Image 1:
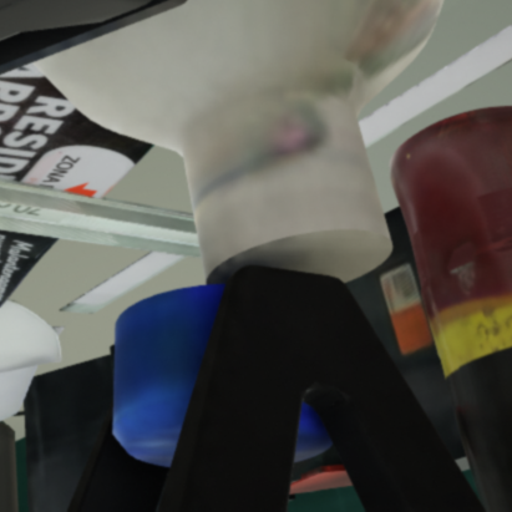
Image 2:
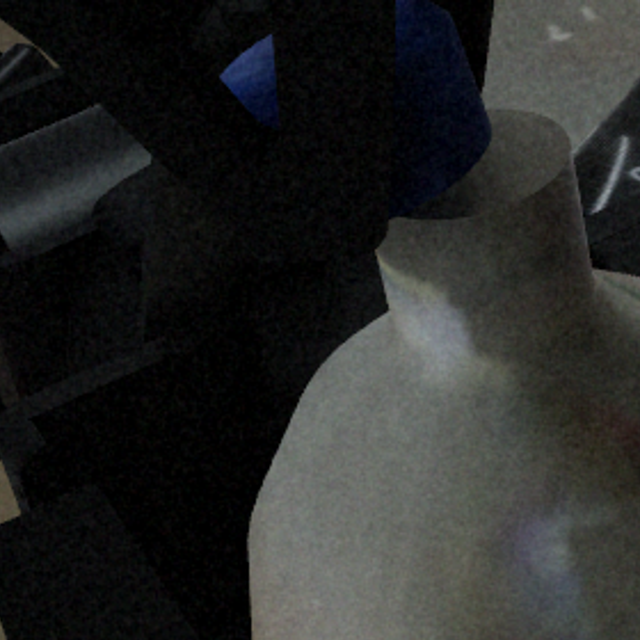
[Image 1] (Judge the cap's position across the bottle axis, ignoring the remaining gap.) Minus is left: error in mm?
-11.0 mm

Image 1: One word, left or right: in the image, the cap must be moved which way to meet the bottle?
right

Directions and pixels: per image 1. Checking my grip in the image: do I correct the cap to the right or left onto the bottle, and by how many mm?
Right, 11.0 mm

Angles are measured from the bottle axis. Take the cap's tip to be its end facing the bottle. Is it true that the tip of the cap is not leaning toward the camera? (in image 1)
Yes

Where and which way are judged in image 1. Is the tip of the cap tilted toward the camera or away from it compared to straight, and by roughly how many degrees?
Away from the camera, 6°

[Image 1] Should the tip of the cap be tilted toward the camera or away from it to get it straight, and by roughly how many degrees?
Toward the camera, 6°

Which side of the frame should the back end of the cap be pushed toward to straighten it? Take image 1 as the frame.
Right

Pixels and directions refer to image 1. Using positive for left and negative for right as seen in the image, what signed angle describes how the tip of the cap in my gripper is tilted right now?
-8°

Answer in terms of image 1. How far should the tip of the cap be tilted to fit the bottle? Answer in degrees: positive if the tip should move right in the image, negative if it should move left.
-8°

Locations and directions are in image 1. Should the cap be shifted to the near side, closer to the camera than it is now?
Yes

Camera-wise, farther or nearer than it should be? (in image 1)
Farther

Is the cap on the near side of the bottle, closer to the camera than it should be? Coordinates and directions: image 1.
No
